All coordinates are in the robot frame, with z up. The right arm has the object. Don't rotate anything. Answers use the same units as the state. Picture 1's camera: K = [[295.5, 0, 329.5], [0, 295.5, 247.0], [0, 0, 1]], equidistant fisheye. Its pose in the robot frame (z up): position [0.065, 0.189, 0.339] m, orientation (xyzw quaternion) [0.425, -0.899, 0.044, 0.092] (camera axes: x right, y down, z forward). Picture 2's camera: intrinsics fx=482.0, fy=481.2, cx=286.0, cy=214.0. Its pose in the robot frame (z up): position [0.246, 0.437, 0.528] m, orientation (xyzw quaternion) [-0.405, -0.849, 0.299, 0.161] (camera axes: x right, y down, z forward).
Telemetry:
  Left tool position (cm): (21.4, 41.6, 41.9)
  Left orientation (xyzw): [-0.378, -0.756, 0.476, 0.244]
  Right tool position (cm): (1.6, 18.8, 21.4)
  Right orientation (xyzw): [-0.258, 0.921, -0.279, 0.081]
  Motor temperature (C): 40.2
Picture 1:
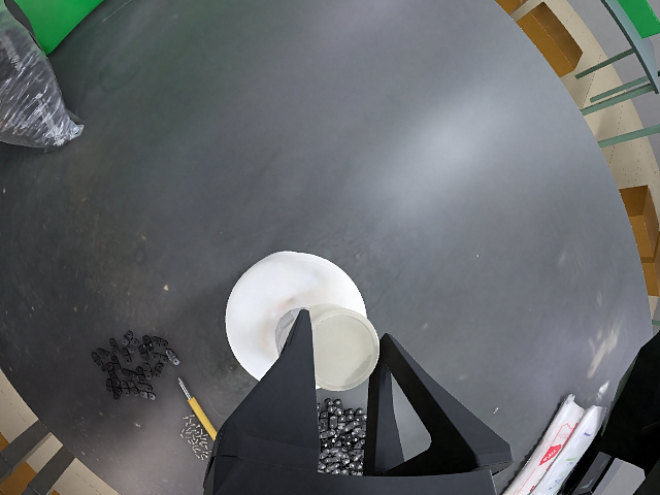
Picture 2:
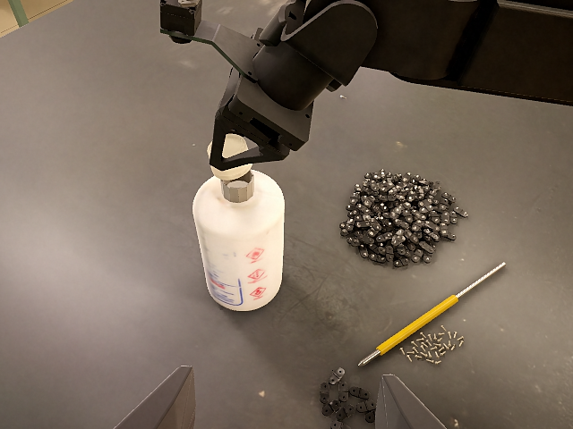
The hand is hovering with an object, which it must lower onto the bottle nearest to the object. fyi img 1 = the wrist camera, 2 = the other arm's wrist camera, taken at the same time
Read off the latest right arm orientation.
[-0.258, 0.921, -0.279, 0.081]
